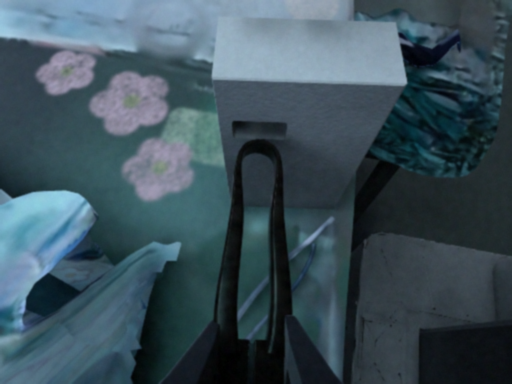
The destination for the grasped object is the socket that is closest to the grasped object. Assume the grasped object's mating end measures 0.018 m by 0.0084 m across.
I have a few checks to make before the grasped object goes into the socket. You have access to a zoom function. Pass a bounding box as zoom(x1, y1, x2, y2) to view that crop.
zoom(100, 40, 350, 290)
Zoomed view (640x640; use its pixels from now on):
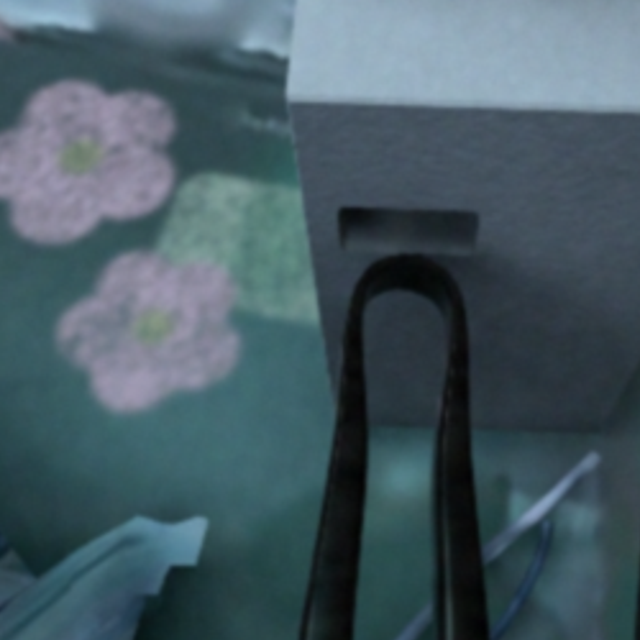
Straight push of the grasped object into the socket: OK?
Not yet. Roll the grasped object 6.1° counterclockwise, as seen from its back end. Then slide it straight in.
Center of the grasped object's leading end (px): (407, 267)
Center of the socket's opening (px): (408, 232)
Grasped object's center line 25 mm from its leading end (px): (401, 421)
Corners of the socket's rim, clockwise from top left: (336, 206), (481, 211), (474, 255), (340, 250)
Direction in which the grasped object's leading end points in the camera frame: [0.03, -0.91, 0.41]
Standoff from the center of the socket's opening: 6.5 mm
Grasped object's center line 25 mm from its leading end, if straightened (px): (401, 421)
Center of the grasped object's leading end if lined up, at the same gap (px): (406, 268)
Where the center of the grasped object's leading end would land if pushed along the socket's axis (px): (408, 231)
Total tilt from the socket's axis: 0.2°
